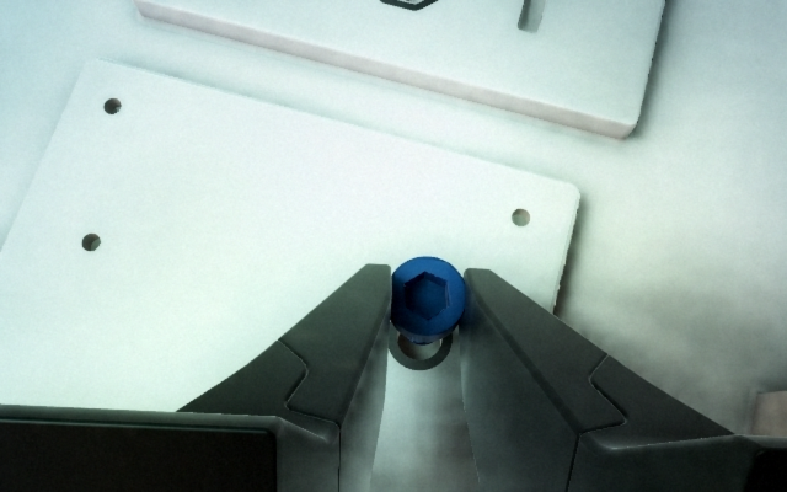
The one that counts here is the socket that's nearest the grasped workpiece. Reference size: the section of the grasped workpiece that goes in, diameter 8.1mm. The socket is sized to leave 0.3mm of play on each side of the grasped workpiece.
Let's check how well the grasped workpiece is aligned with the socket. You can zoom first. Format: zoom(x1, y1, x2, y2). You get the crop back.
zoom(360, 250, 500, 390)
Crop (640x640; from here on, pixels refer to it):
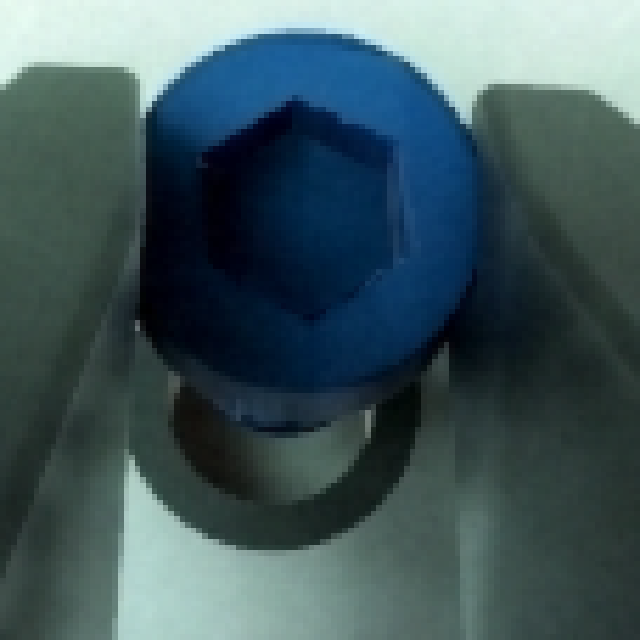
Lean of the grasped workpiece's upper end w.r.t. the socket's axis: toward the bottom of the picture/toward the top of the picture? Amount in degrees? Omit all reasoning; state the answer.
1° up
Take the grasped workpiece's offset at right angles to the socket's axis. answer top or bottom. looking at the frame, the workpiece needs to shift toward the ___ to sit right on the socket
bottom
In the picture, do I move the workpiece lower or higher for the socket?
Move it lower in the picture.
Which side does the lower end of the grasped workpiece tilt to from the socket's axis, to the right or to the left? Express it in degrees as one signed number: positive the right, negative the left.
0
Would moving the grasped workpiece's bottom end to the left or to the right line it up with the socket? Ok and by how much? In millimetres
0.6 mm left
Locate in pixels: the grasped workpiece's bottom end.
(283, 340)
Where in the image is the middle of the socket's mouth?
(270, 399)
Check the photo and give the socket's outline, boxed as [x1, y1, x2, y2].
[166, 298, 373, 504]
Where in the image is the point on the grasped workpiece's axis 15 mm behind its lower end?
(292, 276)
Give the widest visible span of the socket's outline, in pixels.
209
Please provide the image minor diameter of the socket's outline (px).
203
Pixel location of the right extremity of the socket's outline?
(375, 399)
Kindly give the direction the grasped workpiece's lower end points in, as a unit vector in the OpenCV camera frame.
[0.02, 0.27, 0.96]
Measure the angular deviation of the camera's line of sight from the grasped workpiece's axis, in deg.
9
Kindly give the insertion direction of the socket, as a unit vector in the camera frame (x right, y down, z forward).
[0.02, 0.25, 0.97]
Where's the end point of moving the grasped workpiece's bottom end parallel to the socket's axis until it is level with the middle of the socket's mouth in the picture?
(283, 343)
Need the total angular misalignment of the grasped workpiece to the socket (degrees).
1
